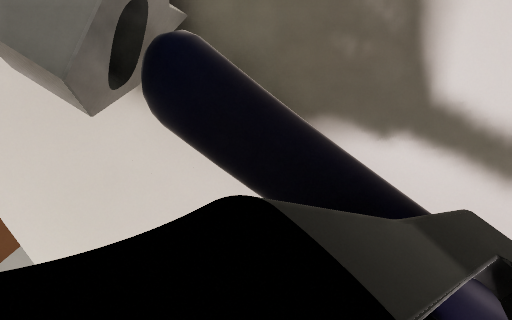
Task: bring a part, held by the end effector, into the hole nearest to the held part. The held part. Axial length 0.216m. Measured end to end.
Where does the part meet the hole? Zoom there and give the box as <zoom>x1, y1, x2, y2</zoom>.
<zoom>110, 0, 400, 290</zoom>
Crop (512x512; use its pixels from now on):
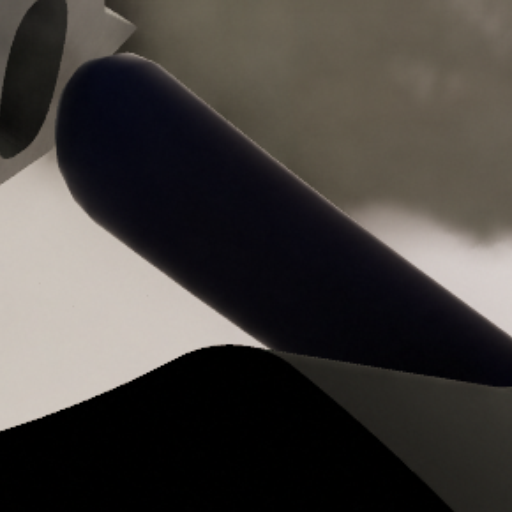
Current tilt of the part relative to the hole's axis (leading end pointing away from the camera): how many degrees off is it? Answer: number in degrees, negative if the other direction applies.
17
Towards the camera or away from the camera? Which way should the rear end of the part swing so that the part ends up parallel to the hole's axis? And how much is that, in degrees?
17° away
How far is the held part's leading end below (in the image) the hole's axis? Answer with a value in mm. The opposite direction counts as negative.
0.3
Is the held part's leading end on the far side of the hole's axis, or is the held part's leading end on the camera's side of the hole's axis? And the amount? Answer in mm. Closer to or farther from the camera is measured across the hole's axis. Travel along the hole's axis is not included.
0.3 mm to the far side
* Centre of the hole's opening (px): [31, 83]
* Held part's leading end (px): [73, 111]
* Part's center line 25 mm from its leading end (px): [201, 205]
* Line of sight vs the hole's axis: 65°
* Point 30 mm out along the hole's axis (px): [206, 194]
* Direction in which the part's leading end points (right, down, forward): [-0.77, -0.58, 0.24]
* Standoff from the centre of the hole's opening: 7.1 mm
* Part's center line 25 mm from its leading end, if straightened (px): [218, 203]
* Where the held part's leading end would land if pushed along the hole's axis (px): [31, 85]
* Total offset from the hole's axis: 0.4 mm
